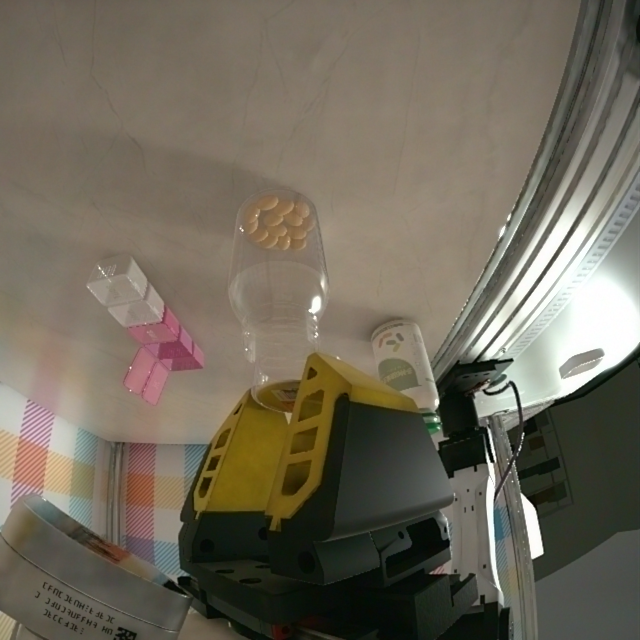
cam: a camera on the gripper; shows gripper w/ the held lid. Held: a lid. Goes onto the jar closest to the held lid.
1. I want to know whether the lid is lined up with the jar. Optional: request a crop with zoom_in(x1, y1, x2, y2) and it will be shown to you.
zoom_in(200, 270, 380, 450)
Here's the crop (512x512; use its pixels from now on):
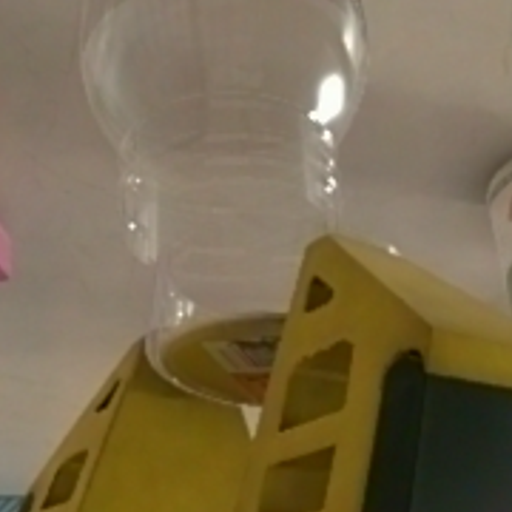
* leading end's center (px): (283, 277)
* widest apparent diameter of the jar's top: 219 px
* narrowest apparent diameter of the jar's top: 104 px
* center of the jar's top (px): (230, 235)
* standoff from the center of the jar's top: 6 mm
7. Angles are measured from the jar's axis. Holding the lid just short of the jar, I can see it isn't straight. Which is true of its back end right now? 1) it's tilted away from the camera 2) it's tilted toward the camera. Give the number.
2
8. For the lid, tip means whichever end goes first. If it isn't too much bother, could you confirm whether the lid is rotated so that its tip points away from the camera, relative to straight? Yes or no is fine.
Yes
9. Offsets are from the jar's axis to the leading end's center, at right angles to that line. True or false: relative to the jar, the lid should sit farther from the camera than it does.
False
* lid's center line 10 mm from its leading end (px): (279, 337)
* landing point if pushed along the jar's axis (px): (281, 242)
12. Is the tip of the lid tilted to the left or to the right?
The tip is tilted to the right.
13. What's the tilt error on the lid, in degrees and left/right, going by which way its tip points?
7.3° right
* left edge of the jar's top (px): (121, 240)
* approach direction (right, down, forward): [-0.10, -0.83, 0.55]
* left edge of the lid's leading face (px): (157, 269)
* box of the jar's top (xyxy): [120, 177, 339, 282]
